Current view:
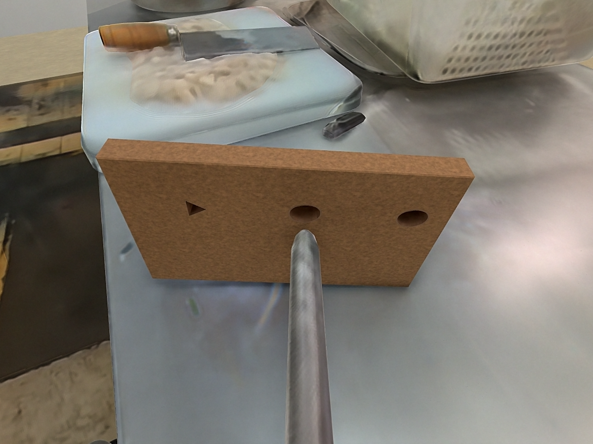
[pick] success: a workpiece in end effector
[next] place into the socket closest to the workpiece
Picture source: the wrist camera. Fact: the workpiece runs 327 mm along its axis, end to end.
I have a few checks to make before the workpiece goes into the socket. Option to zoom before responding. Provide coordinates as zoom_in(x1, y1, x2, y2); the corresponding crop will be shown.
zoom_in(230, 190, 400, 360)
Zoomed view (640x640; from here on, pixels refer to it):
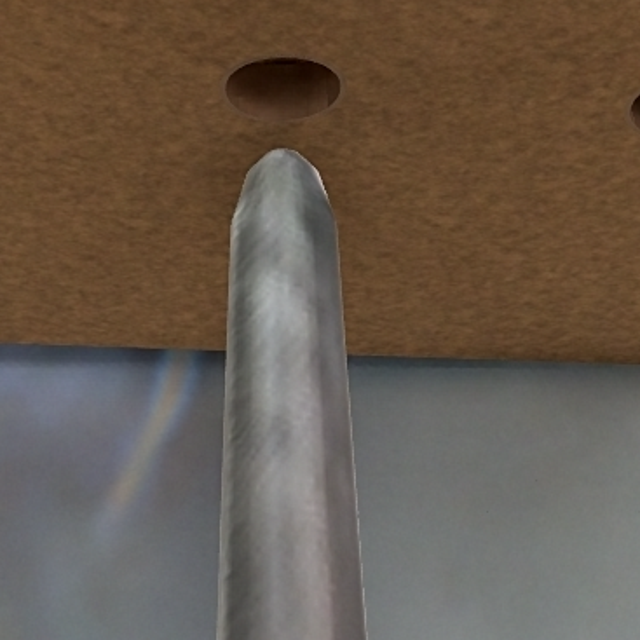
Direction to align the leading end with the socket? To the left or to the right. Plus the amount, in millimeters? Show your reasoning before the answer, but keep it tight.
Leading end at (282, 159), socket at (282, 89)
Gap along the axis ≈ 13.6 mm
Pushed straight in, it lands at (280, 92)
Its miss has a component of 2.2 px to the left
Scale that way ≈ 6.52 px/mm
Offset = 2.2 / 6.52 = 0.3 mm
=> 0.3 mm right
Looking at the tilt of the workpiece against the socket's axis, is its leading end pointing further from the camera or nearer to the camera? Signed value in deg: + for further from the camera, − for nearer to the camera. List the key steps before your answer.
Leading end at (282, 159)
50 mm back along its center line: (290, 451)
If it were straight, that would be at (291, 478)
The difference has a component of 24.1 px nearer to the camera
At about 4.01 px/mm, that's 24.1 / 4.01 = 6.0 mm
Its rear end leans asin(6.0 / 50) = 7° that way, so its leading end points further from the camera
=> +7
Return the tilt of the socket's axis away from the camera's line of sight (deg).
46
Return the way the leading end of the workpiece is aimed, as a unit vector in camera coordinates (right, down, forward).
[0.00, -0.65, 0.76]
